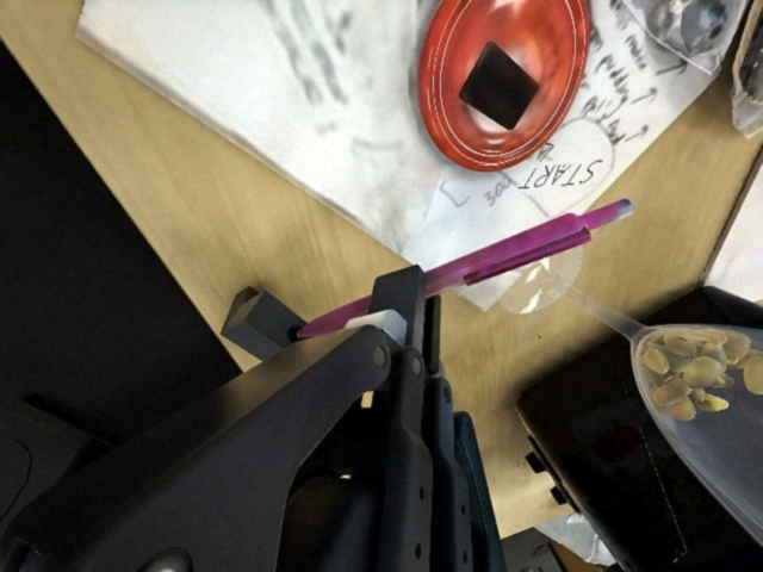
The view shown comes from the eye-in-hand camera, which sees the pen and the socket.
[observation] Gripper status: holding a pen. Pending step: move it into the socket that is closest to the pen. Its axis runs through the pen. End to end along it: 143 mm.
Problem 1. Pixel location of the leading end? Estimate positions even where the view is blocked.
(298, 335)

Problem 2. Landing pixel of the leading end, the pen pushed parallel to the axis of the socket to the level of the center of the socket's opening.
(285, 340)

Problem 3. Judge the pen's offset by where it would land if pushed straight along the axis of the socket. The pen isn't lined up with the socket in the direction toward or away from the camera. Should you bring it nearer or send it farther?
Farther

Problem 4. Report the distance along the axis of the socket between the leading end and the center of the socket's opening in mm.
12.6 mm

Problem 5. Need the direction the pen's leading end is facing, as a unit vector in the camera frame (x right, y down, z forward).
[-0.85, 0.35, 0.40]

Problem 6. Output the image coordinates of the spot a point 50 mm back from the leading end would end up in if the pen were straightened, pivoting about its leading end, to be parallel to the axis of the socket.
(367, 308)

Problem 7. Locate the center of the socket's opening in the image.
(297, 335)

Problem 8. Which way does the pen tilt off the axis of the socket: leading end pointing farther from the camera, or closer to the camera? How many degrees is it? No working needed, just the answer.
Closer, 12 degrees

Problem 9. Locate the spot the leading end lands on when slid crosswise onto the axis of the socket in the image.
(310, 330)
